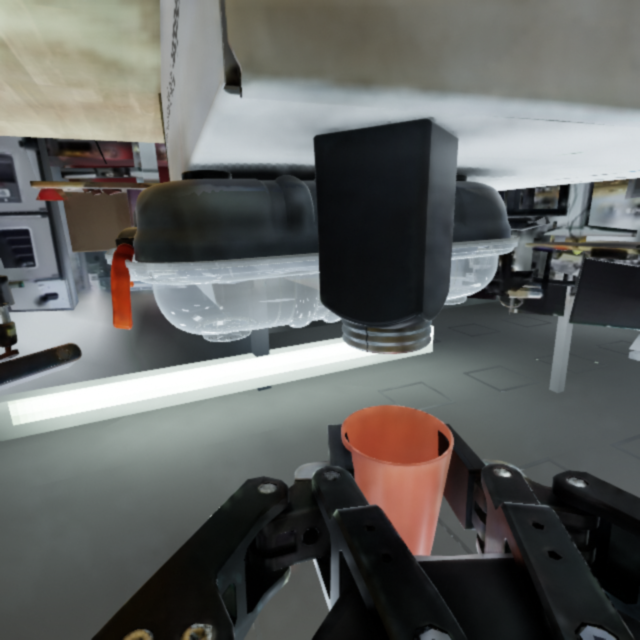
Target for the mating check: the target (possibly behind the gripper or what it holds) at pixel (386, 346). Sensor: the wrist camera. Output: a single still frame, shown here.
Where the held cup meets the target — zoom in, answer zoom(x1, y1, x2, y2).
zoom(300, 270, 550, 520)
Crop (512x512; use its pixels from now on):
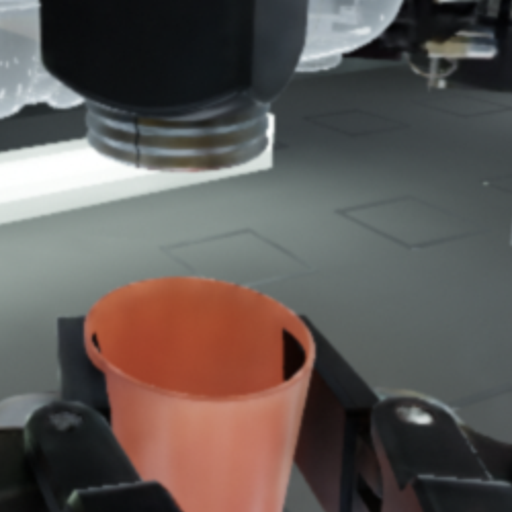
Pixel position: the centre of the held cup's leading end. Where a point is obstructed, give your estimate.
[197, 327]
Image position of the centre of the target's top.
[177, 157]
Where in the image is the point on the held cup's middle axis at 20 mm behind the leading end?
[193, 424]
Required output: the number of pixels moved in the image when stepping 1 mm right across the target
5.9
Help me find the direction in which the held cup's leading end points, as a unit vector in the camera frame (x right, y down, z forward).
[-0.01, -0.97, -0.25]
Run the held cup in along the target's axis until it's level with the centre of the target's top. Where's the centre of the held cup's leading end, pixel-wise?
[200, 162]
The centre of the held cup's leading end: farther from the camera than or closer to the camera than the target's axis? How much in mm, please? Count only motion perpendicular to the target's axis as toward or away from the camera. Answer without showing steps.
2.0 mm closer
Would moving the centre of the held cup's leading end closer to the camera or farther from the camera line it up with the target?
farther
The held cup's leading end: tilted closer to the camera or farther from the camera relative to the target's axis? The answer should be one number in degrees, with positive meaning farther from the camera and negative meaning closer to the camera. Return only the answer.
-0.3
